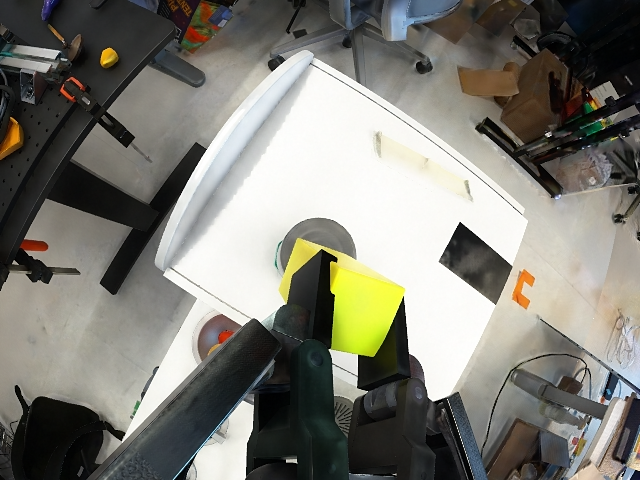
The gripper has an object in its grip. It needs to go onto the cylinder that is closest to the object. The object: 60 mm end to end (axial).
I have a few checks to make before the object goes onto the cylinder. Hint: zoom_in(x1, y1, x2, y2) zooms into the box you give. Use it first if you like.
zoom_in(230, 190, 410, 370)
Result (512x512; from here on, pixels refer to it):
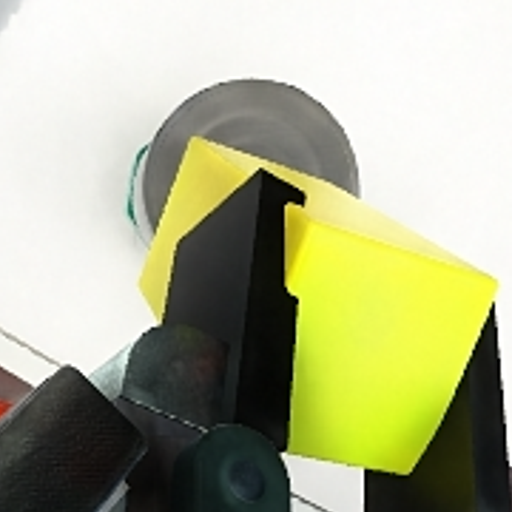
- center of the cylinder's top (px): (250, 191)
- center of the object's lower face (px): (235, 233)
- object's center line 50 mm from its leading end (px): (339, 332)
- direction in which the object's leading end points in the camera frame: [-0.30, -0.18, 0.94]
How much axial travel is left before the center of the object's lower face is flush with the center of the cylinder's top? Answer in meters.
Hard to tell from nearly end-on: roughly 0.0000 to 0.0170 m. A side view would help.
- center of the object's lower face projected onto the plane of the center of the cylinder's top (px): (228, 233)
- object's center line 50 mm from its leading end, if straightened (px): (289, 239)
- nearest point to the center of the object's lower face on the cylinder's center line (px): (257, 190)
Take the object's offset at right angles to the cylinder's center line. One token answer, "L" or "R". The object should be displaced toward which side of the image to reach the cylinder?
R
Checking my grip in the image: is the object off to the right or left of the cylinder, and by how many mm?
Left, 4.2 mm
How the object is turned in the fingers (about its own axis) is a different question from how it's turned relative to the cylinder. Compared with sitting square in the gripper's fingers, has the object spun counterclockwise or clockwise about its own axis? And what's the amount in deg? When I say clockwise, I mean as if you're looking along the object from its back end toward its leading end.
counterclockwise, 10°
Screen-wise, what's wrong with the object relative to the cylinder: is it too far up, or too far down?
It's too far down on the screen.
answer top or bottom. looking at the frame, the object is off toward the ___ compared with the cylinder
bottom
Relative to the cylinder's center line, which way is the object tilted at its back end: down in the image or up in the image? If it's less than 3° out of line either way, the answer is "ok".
down
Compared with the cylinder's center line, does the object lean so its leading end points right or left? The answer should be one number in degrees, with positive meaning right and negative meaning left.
-8
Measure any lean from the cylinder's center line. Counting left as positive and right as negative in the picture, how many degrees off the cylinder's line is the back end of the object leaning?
-8°
